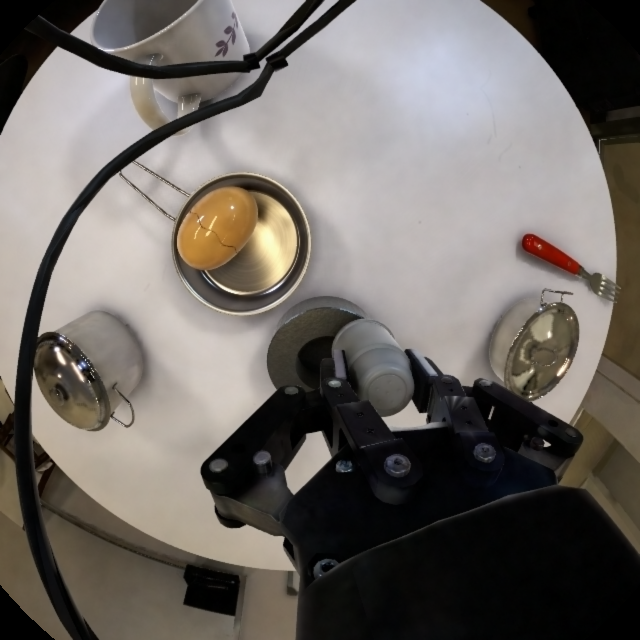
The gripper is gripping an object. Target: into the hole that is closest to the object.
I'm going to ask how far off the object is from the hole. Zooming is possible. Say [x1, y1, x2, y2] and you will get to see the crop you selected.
[280, 240, 480, 440]
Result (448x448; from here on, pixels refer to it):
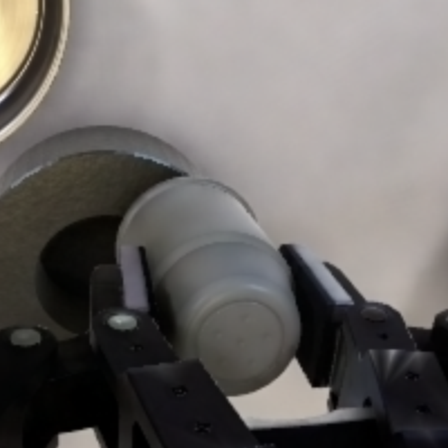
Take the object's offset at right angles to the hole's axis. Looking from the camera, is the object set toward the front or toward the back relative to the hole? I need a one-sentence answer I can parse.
It is set toward the front.
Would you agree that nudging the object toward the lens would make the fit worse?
Yes
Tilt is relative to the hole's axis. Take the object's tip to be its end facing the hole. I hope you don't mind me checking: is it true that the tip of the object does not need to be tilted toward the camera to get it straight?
No
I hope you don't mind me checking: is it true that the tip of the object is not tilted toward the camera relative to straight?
Yes
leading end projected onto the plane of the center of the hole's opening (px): (185, 239)
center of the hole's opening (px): (105, 280)
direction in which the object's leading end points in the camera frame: [-0.01, -0.18, 0.98]
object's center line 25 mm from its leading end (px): (202, 272)
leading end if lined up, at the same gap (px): (106, 288)
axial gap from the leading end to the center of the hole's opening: 6 mm
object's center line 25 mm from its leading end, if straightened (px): (202, 285)
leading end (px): (188, 246)
